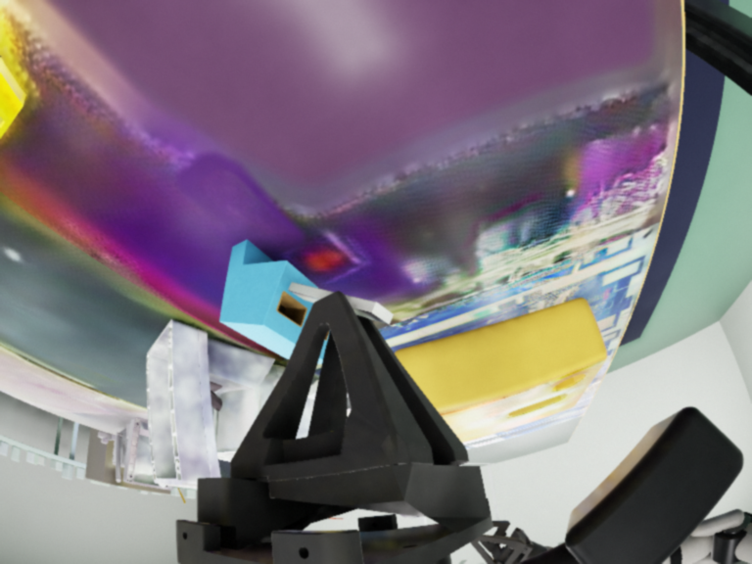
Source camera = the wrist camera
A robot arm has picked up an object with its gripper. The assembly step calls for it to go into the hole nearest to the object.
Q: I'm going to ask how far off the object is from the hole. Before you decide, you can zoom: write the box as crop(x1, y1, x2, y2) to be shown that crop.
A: crop(270, 220, 420, 370)
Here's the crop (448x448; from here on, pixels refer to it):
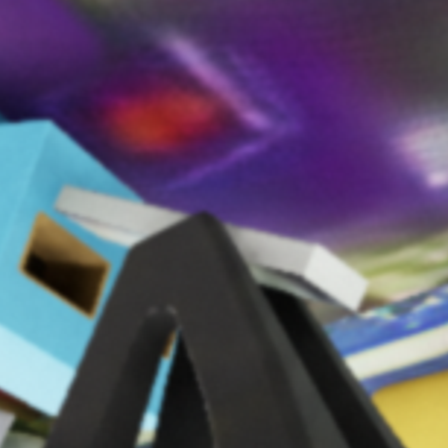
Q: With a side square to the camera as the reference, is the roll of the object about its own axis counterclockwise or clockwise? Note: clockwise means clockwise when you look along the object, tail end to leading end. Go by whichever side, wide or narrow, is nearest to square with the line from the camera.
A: Clockwise
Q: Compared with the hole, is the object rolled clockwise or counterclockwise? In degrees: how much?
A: Counterclockwise, 4°
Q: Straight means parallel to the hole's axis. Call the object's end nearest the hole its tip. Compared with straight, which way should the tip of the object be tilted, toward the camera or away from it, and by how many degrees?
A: Toward the camera, 10°
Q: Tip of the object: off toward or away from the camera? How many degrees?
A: Away, 10°
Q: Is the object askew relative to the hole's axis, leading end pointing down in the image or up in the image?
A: Up
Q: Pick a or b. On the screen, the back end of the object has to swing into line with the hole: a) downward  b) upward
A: b
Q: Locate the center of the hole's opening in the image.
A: [66, 267]
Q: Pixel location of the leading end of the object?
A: [86, 212]
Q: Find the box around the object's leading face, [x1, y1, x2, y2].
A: [52, 183, 117, 241]
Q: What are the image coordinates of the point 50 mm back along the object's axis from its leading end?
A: [309, 272]
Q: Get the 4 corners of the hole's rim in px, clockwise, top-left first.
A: [41, 215], [107, 264], [90, 316], [22, 270]
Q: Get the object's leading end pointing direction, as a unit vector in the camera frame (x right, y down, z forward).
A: [-0.75, -0.14, 0.65]
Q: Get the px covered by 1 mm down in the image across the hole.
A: 6.0
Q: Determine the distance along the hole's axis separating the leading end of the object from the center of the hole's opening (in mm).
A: 3.5 mm
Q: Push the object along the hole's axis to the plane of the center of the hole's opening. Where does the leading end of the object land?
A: [71, 213]
